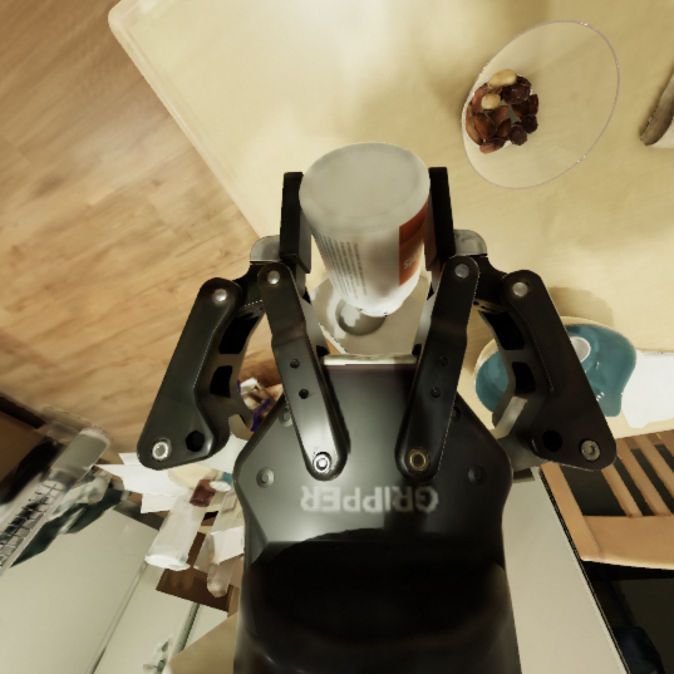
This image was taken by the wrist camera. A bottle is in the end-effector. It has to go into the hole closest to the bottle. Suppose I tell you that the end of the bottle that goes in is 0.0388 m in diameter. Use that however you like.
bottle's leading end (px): (377, 292)
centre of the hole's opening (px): (360, 311)
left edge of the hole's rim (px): (335, 316)
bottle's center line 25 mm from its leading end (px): (374, 269)
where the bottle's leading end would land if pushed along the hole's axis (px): (381, 319)
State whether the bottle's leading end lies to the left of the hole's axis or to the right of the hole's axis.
right
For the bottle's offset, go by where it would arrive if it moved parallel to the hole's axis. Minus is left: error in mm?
14.1 mm
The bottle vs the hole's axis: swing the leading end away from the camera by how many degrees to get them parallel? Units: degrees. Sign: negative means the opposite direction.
-1
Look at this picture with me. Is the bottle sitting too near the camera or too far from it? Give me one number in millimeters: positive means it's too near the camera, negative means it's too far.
+10.0 mm
